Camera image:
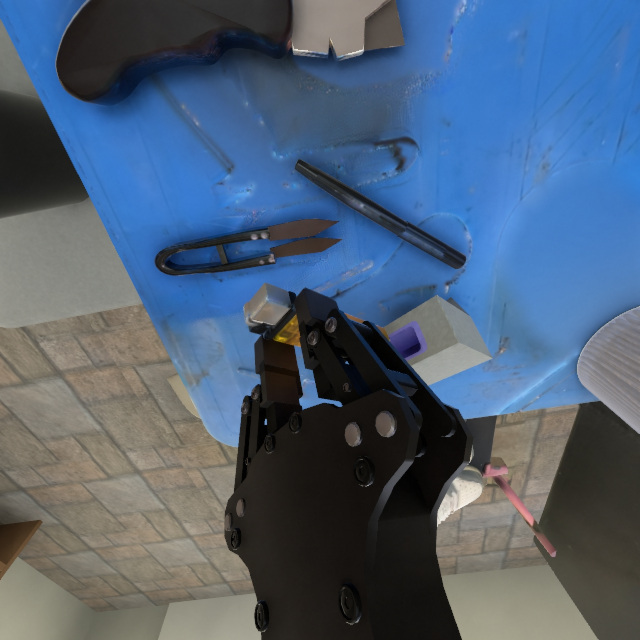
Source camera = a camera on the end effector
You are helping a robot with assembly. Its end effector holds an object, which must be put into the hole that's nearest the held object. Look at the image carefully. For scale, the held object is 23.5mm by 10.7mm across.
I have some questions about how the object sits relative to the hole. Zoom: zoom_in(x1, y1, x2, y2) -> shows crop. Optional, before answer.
zoom_in(250, 220, 500, 470)
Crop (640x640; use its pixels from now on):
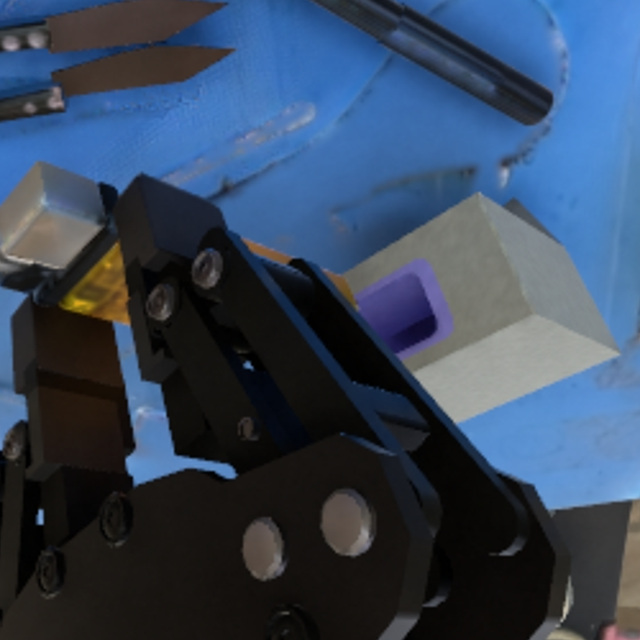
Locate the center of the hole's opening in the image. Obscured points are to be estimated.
(374, 327)
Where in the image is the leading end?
(317, 321)
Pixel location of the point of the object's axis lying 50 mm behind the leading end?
(151, 270)
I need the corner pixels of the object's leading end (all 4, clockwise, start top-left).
(275, 330), (346, 275), (364, 313), (289, 367)
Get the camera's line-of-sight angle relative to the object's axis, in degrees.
39.9°
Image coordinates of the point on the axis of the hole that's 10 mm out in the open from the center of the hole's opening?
(349, 319)
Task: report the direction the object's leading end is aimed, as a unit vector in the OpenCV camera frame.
[0.74, 0.25, 0.63]
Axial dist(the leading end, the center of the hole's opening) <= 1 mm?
No
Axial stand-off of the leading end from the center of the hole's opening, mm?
8.5 mm
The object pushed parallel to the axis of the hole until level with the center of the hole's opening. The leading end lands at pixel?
(339, 328)
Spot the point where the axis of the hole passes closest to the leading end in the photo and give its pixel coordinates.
(353, 320)
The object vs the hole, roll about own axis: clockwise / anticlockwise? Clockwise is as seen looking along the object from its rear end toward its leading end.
Anticlockwise
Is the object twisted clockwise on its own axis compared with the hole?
No
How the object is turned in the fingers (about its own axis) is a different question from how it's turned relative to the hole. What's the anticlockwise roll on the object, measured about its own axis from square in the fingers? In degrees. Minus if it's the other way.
-1.7
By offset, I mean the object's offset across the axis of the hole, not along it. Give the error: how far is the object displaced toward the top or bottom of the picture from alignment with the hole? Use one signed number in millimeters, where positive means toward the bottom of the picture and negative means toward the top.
+2.7 mm
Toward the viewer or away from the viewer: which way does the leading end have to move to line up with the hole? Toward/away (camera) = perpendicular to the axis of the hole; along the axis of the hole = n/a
Toward
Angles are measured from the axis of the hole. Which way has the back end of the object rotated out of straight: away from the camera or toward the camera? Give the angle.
Away from the camera, 1.5°
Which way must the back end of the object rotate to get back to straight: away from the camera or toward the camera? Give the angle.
Toward the camera, 1.5°
